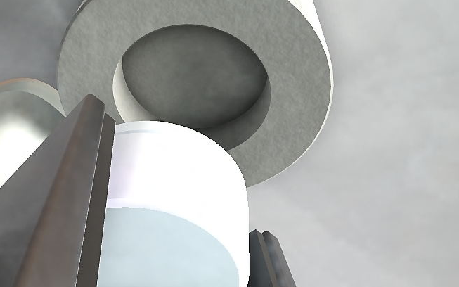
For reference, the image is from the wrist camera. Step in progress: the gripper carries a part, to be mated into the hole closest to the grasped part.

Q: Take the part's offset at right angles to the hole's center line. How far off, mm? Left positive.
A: 4.3 mm
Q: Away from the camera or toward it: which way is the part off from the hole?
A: away
